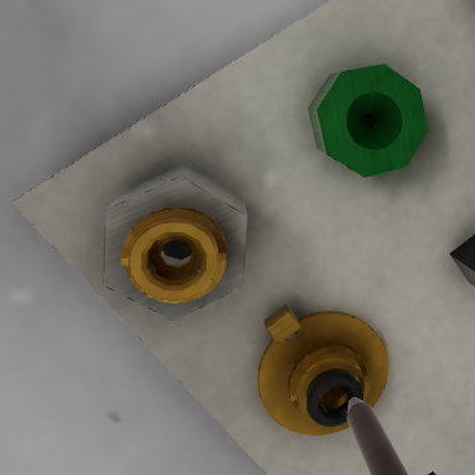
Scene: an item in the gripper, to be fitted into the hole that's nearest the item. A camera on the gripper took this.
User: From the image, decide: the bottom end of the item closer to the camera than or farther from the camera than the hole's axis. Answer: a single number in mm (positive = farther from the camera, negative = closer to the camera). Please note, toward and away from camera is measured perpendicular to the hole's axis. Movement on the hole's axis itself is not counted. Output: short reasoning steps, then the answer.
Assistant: Leading end at (354, 402), hole at (336, 401)
Gap along the axis ≈ 9.2 mm
Pushed straight in, it lands at (348, 389)
Its miss has a component of 5.4 px closer to the camera
Scale that way ≈ 2.87 px/mm
Offset = 5.4 / 2.87 = 1.9 mm
=> -1.9

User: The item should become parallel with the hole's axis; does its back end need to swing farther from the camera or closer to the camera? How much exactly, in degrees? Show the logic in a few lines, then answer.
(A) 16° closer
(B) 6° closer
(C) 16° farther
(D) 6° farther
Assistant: Leading end at (354, 402)
30 mm back along its center line: (373, 442)
If it were straight, that would be at (376, 452)
The difference has a component of 9.7 px closer to the camera
At about 3.37 px/mm, that's 9.7 / 3.37 = 2.9 mm
Its back end leans asin(2.9 / 30) = 6° that way, so its leading end points farther from the camera
=> D

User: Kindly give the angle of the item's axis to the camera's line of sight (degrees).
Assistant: 22

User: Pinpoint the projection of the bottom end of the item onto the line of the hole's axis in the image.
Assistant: (341, 414)
